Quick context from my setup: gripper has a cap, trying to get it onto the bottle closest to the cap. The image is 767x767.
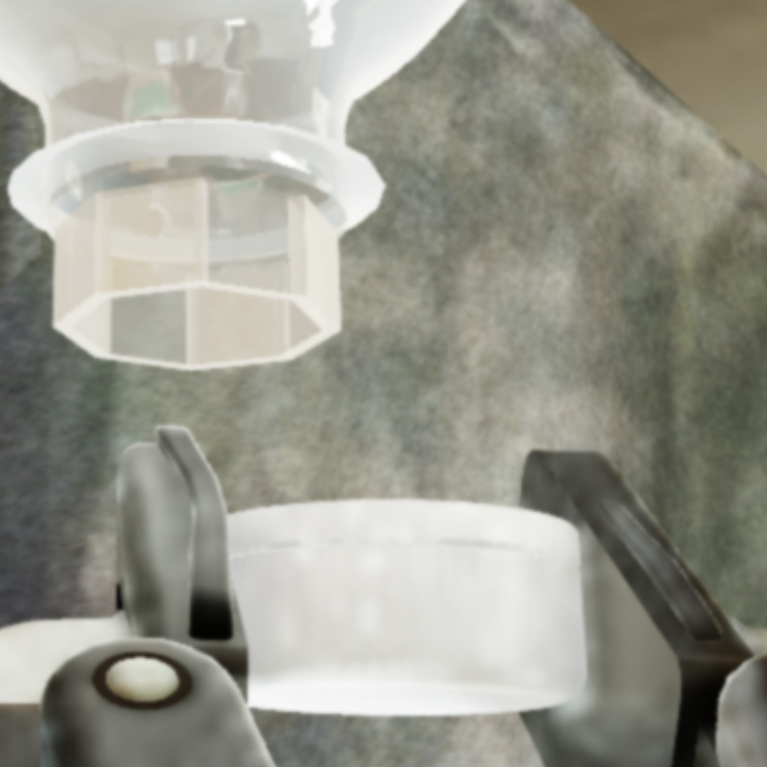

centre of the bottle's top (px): [197, 328]
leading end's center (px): [384, 533]
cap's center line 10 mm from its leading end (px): [389, 669]
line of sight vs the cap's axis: 80°
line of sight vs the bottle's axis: 72°
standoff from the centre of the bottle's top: 17 mm
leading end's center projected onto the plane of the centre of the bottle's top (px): [373, 314]
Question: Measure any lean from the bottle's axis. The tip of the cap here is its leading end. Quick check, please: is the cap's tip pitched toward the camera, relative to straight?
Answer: Yes
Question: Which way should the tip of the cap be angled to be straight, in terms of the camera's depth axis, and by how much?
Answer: Away from the camera, 3°
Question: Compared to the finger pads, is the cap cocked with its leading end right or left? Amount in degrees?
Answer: right, 1°
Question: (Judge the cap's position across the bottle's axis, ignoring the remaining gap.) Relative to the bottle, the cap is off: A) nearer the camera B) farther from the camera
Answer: A
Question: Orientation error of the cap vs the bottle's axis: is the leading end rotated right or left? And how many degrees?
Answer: 0°
